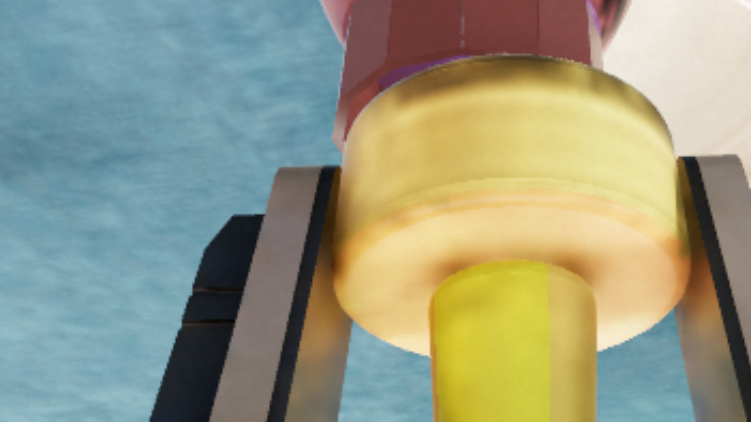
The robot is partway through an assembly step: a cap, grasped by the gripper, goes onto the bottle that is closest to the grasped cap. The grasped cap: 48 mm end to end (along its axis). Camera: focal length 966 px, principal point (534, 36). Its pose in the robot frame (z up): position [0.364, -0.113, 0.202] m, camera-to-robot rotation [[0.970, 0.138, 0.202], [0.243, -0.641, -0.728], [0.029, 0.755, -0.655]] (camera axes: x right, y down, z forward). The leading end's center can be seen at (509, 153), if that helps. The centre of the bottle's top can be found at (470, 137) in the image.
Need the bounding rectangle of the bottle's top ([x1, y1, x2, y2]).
[333, 50, 607, 208]
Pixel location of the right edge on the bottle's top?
(607, 136)
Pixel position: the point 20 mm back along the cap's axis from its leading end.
(512, 300)
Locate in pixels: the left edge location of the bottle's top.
(332, 137)
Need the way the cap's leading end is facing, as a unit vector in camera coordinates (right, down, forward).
[-0.04, -0.74, 0.67]
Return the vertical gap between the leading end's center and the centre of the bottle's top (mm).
2.6
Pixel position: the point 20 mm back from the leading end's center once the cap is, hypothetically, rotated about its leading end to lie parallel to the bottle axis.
(511, 301)
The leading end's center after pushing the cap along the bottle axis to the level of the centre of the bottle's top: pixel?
(509, 136)
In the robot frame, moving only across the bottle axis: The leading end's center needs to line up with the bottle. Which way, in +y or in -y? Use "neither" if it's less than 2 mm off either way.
neither
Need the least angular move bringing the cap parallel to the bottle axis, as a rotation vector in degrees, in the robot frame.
[1, 0, 0]
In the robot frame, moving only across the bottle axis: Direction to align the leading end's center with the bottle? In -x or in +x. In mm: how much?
4.8 mm -x
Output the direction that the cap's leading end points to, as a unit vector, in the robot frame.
[0.00, -0.02, -1.00]
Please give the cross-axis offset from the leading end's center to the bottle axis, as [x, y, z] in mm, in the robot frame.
[-4.8, -1.1, 0.0]
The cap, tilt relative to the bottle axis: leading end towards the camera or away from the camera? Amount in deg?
1° away
